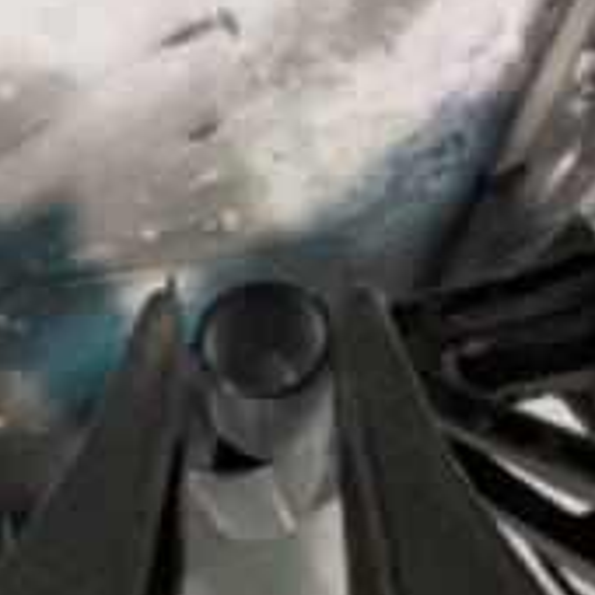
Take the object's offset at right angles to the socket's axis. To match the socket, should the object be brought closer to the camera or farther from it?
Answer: Farther

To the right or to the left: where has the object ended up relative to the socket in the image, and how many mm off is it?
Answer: To the right, 6 mm

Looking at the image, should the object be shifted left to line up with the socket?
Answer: Yes

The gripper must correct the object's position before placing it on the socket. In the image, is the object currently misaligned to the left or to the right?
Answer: To the right

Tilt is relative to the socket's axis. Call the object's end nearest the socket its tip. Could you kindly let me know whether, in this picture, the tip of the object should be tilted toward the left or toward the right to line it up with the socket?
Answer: The tip should be tilted toward the right.

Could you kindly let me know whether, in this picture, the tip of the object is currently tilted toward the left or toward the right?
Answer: The tip is tilted toward the left.

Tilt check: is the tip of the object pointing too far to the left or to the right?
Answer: left
